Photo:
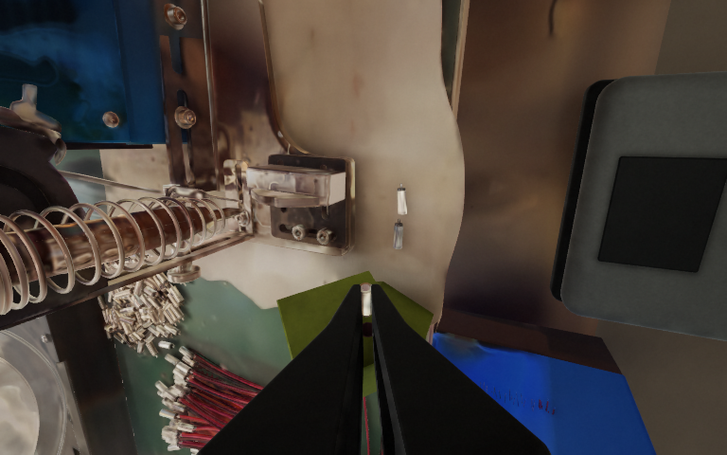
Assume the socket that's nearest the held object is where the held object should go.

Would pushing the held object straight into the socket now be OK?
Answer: No. Swing the held object's rear end 2° away from the camera, pivoting on its leading end. Move the held object 2 mm away from the camera. Then guide it straight in.
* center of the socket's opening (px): [367, 329]
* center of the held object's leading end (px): [366, 316]
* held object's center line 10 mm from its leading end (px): [365, 299]
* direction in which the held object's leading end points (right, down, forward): [0.04, 0.78, 0.63]
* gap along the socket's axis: 11 mm
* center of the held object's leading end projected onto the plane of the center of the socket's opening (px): [367, 333]
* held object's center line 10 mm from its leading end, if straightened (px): [365, 299]
